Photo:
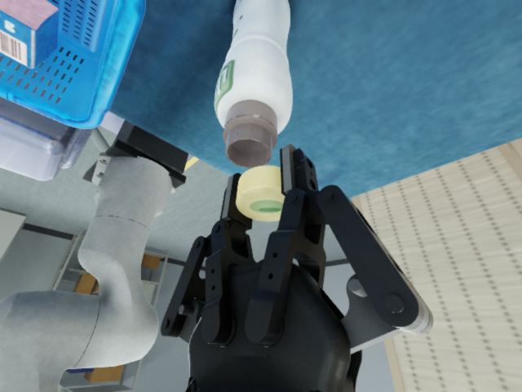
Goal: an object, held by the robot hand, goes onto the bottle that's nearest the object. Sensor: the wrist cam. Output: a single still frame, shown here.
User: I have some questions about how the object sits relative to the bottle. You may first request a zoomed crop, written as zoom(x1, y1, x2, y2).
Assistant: zoom(180, 90, 320, 230)
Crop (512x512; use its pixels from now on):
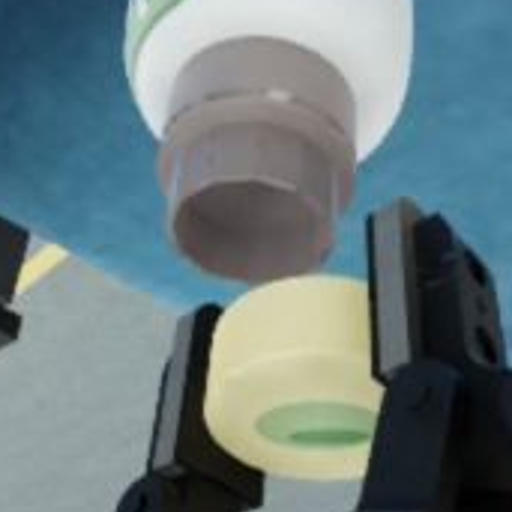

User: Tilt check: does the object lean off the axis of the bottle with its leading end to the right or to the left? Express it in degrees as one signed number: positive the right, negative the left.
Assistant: 0

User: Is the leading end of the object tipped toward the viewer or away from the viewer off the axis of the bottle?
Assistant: away

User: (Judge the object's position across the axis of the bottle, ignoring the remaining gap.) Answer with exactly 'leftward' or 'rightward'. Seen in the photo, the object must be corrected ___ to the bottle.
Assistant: leftward

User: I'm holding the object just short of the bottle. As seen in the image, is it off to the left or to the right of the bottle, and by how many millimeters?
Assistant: To the right, 15.2 mm

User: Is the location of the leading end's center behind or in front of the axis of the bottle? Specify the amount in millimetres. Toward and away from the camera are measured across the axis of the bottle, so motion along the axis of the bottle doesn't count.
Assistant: in front, 1.2 mm

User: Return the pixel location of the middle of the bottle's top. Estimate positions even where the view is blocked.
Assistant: x=250, y=235

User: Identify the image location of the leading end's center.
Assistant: x=322, y=345

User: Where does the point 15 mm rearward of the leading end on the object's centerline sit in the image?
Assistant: x=320, y=412

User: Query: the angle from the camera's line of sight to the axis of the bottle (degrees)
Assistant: 50°

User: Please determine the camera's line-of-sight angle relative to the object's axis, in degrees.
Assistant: 52°

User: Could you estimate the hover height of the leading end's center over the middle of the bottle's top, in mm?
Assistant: 25.9 mm

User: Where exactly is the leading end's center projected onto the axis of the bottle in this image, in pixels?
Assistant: x=239, y=342

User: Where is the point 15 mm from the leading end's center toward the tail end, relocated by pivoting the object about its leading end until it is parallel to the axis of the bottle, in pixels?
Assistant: x=319, y=416

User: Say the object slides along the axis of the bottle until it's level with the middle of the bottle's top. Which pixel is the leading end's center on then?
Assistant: x=326, y=237
